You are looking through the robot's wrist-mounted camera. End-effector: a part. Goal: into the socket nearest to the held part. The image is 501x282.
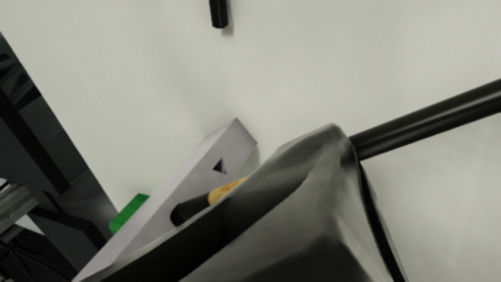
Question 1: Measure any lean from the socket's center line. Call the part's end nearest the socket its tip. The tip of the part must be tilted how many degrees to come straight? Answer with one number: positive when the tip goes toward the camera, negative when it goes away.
-10°

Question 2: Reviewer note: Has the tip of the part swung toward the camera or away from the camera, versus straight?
The tip has swung 10° toward the camera.

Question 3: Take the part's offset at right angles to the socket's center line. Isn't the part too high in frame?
Yes

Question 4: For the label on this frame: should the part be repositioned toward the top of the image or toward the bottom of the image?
Bottom
